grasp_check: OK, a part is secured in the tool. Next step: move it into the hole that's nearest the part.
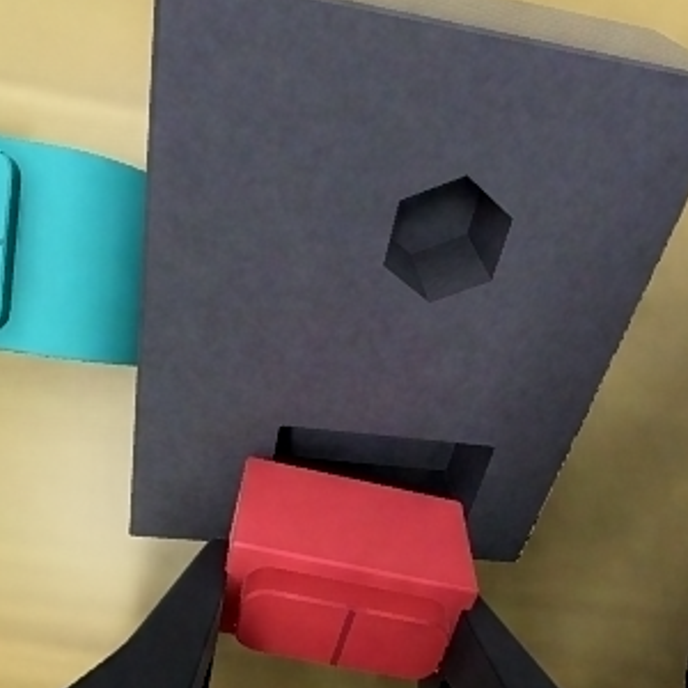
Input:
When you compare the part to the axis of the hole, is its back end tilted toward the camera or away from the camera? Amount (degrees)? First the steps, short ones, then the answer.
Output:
If it were straight, the part would be seen about 43° from end-on
It's seen about 37° from end-on
Its back end leans 43 - 37 = 6° toward the camera, so its leading end points away from the camera
So: Toward, 6°
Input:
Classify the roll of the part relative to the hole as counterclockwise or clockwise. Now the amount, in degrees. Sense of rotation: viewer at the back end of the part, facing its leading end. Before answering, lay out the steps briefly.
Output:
Across its leading end, its midline runs from (237, 499) to (445, 542)
Matched to the hole, that would run from (237, 504) to (447, 538)
So it's rolled about 3° clockwise
So: Clockwise, 3°
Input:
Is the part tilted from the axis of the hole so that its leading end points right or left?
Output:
Right
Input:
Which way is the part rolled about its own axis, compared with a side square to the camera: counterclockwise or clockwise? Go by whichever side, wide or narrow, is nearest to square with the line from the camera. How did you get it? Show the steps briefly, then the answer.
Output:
Across its leading end, its midline runs from (237, 499) to (445, 542)
Square to the camera, that would run from (236, 520) to (450, 522)
So it's rolled about 14° clockwise
So: Clockwise
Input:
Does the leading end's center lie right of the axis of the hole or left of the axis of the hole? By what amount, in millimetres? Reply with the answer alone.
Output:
Left, 6.2 mm
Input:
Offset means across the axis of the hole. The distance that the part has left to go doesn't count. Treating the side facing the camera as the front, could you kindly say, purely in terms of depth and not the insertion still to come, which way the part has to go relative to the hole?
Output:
Toward the front
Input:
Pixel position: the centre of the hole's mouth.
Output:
(377, 479)
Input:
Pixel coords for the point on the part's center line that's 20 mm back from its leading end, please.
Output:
(342, 616)
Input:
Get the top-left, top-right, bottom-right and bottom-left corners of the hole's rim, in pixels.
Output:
(279, 425), (495, 446), (463, 527), (263, 511)
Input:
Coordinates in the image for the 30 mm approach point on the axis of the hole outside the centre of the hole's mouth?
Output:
(411, 635)
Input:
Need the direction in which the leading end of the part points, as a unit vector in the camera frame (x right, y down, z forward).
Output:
[0.01, -0.58, 0.82]
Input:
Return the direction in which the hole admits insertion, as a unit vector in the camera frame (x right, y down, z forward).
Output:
[-0.10, -0.65, 0.75]
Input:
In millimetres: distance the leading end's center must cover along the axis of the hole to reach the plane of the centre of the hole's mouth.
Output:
5.8 mm
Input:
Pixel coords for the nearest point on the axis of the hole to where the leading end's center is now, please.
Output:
(383, 504)
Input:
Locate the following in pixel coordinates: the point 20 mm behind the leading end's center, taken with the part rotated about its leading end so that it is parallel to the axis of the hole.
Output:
(360, 626)
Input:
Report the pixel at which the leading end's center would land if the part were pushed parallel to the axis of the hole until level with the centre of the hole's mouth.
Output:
(339, 495)
